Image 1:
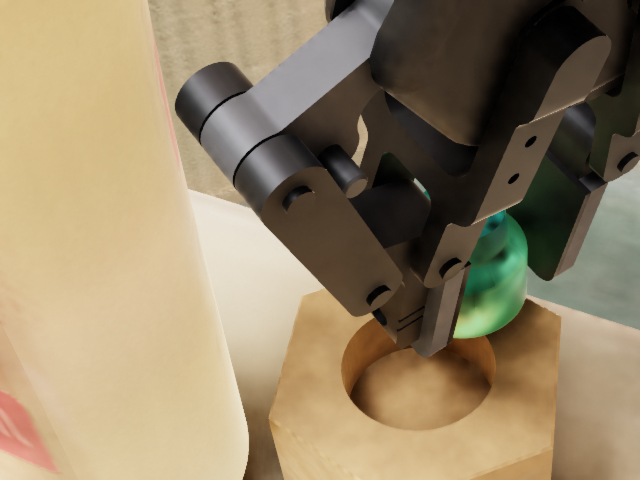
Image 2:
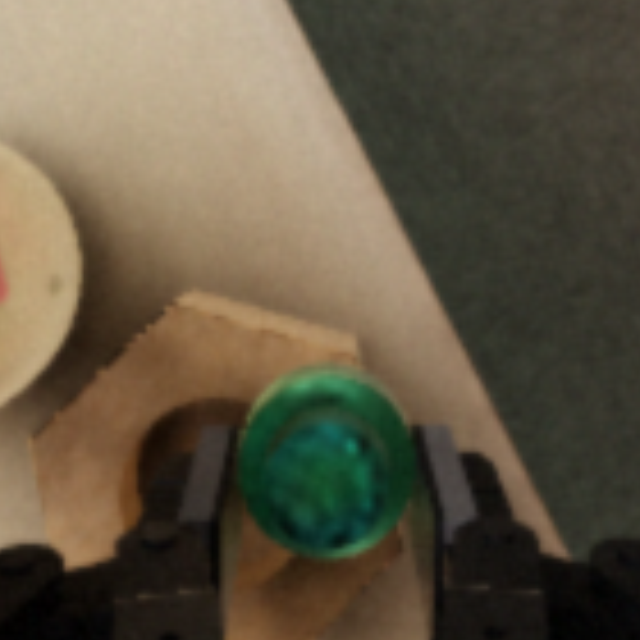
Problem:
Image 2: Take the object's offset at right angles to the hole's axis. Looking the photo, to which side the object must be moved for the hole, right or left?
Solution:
Left

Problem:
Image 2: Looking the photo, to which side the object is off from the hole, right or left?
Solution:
Right

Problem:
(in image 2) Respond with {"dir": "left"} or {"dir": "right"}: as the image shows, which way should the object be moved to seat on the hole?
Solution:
{"dir": "left"}

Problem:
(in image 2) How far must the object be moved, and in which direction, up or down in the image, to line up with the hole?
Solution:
9 mm down
